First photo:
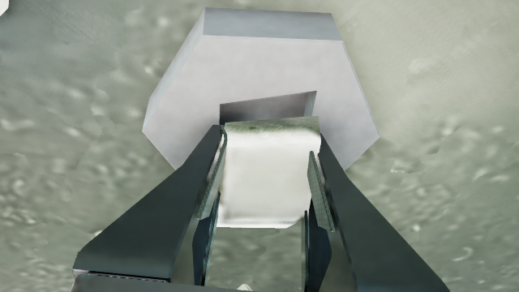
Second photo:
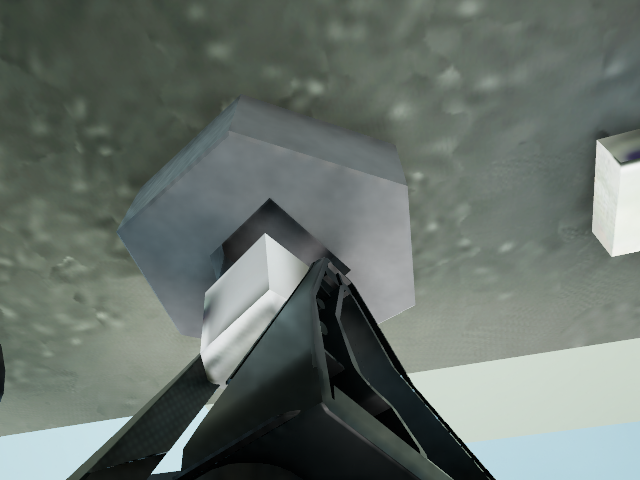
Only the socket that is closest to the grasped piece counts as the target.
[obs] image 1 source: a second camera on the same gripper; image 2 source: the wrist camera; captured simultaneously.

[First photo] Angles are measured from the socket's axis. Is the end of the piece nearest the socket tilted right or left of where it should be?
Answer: right

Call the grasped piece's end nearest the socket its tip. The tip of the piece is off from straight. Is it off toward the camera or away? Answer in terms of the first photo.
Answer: away

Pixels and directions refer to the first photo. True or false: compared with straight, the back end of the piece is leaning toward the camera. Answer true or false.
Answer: true
